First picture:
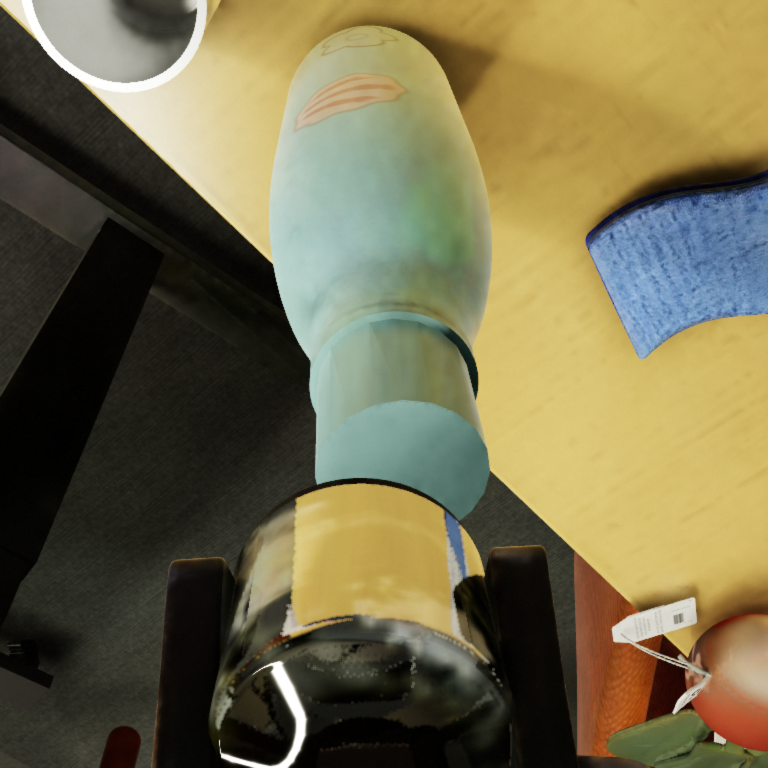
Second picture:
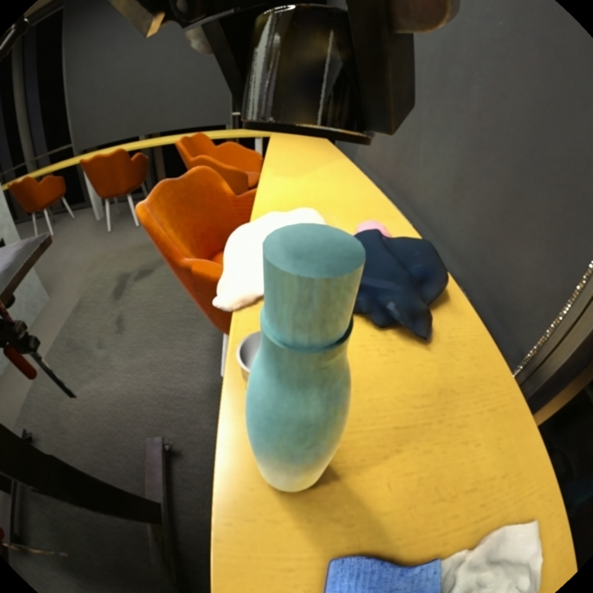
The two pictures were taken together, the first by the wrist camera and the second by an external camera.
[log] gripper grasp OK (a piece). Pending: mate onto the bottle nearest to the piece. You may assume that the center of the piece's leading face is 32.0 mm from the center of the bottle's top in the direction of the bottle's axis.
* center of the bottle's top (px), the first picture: [403, 474]
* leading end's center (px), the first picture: [358, 580]
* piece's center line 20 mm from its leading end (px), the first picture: [363, 674]
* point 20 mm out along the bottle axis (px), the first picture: [410, 547]
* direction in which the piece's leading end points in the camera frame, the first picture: [-0.06, -0.42, 0.90]
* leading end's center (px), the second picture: [307, 134]
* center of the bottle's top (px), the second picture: [314, 245]
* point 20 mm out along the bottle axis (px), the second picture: [320, 182]
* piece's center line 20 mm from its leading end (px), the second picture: [316, 69]
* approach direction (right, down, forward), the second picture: [-0.04, 0.75, 0.66]
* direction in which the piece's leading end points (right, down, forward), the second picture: [-0.13, 0.79, 0.60]
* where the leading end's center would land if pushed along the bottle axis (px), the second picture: [301, 231]
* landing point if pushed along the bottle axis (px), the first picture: [356, 456]

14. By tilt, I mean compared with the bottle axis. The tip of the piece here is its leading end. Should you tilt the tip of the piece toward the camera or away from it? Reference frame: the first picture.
toward

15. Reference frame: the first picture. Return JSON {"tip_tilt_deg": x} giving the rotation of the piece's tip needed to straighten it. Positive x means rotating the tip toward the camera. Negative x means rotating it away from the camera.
{"tip_tilt_deg": 6}

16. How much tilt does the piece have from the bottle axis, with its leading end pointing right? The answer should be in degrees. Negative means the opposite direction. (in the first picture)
-1

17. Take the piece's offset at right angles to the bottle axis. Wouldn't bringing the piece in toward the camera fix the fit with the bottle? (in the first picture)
No

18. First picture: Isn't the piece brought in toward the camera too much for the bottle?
Yes

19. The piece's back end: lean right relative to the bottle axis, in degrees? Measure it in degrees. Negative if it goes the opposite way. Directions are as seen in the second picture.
4

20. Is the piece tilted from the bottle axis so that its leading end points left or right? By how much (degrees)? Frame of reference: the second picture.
4° left
